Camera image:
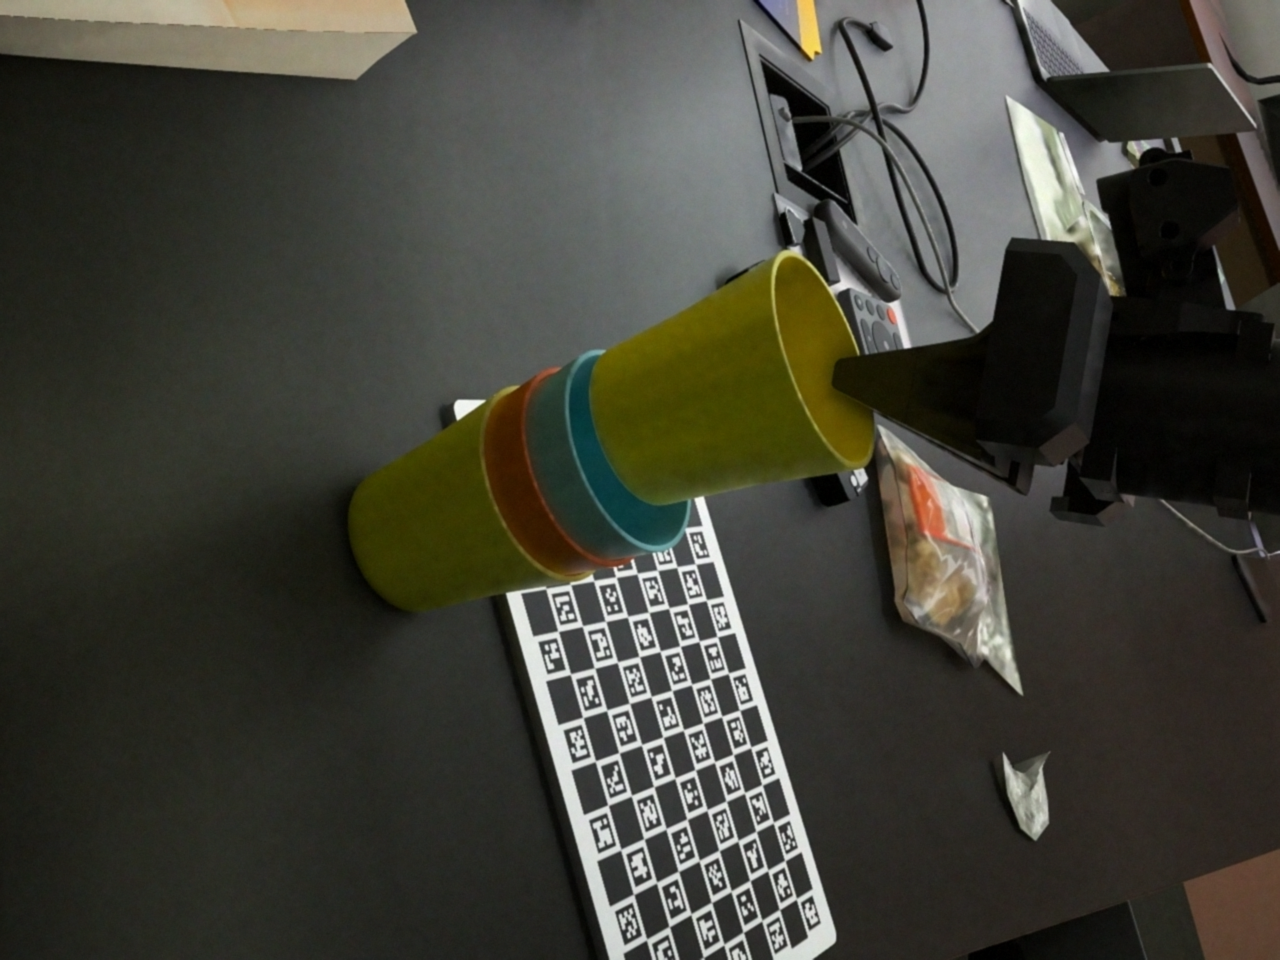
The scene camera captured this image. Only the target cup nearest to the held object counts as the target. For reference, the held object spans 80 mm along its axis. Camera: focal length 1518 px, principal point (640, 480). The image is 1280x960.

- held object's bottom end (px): (628, 430)
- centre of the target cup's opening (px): (631, 449)
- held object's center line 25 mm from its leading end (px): (687, 409)
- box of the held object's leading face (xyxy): [586, 357, 668, 503]
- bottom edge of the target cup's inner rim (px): (668, 542)
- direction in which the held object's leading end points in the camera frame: [-0.85, 0.29, 0.44]
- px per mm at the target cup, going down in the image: 2.7
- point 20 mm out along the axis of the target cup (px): (675, 431)
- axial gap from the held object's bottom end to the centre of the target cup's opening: 3.2 mm
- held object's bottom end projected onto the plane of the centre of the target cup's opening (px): (621, 433)
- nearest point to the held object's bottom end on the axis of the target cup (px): (638, 446)
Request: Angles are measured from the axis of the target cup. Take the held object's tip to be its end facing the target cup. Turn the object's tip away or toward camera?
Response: away
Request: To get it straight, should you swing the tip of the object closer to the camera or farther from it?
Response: farther
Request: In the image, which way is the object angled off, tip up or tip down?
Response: Tip up
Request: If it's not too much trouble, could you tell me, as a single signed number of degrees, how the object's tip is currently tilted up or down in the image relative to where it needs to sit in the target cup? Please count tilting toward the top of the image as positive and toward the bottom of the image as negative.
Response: +2.2°
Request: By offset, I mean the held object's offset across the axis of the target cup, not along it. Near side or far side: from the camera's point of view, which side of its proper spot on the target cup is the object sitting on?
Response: Near side
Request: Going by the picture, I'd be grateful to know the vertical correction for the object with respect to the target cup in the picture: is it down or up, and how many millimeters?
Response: Down, 6.8 mm
